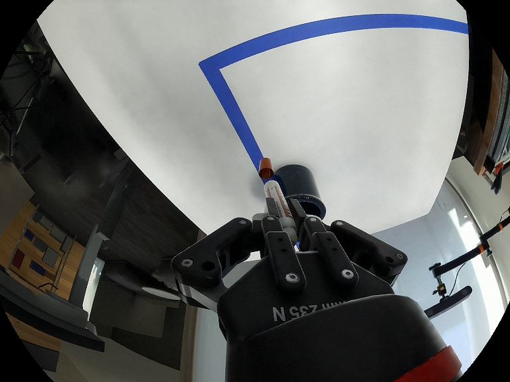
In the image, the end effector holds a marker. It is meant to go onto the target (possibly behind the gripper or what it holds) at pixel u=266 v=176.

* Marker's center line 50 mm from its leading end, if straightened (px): [273, 222]

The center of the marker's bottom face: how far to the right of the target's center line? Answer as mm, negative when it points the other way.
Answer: 5

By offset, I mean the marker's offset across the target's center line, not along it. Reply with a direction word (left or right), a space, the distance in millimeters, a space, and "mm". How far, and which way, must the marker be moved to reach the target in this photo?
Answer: left 5 mm

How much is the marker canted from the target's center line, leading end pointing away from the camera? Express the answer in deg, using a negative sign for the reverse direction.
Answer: 23

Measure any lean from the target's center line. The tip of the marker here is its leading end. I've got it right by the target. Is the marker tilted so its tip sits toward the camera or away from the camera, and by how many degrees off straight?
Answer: Tip away from the camera, 23°
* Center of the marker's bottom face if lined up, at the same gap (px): [266, 183]
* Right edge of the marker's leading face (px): [279, 186]
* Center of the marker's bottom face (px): [271, 187]
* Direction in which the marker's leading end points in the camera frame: [-0.05, -0.40, 0.92]
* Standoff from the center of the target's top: 11 mm
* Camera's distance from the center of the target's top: 22.7 cm

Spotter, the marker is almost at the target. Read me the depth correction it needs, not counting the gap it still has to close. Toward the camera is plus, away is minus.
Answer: +7 mm

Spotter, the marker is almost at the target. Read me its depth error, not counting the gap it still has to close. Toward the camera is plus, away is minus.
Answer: -7 mm

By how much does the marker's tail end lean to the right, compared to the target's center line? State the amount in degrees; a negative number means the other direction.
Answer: 6
